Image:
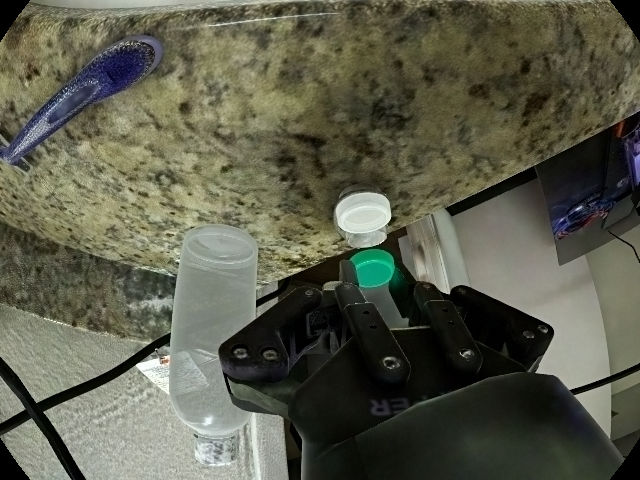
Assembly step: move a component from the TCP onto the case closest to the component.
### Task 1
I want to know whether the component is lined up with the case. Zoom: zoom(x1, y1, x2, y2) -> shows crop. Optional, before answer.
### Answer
zoom(320, 190, 420, 290)
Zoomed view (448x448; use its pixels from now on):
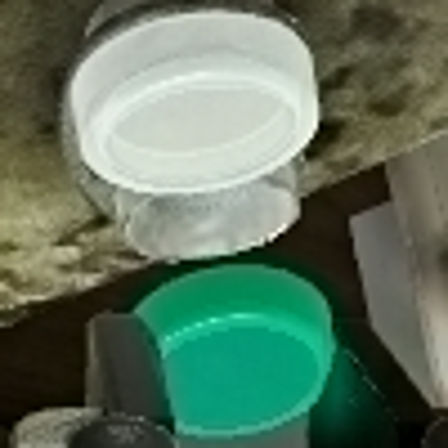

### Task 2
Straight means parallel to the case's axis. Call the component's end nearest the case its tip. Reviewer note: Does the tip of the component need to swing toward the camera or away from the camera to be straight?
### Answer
The tip needs to swing 18° toward the camera.

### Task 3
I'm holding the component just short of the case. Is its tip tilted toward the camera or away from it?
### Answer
Away from the camera.

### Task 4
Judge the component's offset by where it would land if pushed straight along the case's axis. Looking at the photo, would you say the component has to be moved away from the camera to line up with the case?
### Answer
No

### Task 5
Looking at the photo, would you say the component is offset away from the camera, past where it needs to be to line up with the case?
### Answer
Yes

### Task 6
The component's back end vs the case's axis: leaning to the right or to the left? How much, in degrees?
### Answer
0 deg

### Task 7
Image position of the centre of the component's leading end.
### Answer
(227,334)

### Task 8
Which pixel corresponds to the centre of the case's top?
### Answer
(209,222)

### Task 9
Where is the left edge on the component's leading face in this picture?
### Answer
(123,350)

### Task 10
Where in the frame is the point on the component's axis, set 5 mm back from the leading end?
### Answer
(231,361)

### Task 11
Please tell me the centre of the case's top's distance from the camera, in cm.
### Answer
17.5 cm

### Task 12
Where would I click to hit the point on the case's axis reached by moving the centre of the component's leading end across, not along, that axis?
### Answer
(225,325)

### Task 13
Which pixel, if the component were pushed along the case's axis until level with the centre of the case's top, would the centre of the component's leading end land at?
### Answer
(211,232)

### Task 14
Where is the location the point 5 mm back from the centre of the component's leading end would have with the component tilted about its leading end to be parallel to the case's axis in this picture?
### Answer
(232,366)
